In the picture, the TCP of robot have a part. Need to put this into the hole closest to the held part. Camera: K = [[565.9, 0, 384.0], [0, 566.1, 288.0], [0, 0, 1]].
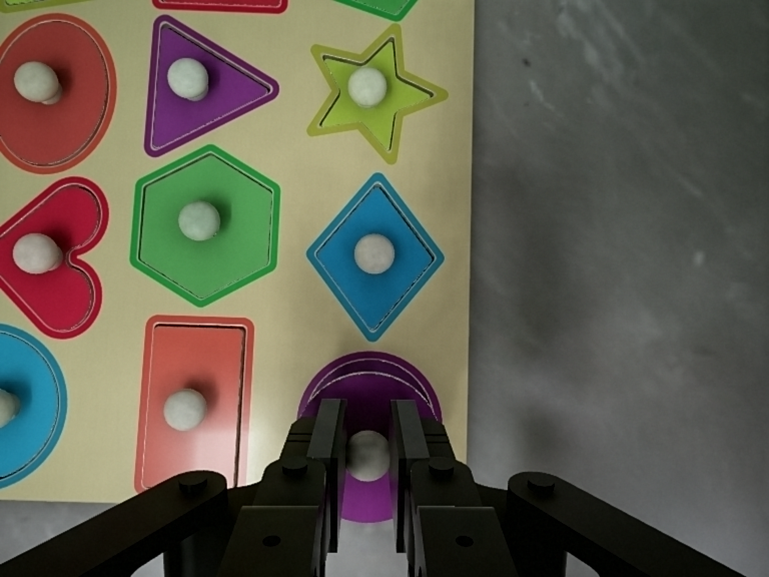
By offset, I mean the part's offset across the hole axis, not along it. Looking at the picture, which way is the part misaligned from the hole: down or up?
Down

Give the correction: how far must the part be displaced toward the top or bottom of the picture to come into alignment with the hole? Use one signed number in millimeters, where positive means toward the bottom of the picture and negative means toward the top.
-2.2 mm

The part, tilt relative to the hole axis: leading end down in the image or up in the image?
up

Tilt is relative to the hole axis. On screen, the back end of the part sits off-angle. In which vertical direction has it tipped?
Down

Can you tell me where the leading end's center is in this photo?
(368, 445)

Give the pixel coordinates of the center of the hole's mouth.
(369, 424)

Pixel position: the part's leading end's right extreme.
(441, 444)

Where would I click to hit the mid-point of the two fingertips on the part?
(367, 444)

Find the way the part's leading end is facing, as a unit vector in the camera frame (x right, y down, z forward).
[-0.02, 0.02, 1.00]

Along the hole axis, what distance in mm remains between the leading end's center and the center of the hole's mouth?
Hard to tell when looking along the axis: probably 14 to 35 mm. A side view would help.

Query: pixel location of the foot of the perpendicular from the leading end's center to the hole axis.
(368, 437)

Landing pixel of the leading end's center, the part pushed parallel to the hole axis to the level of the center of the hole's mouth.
(369, 431)
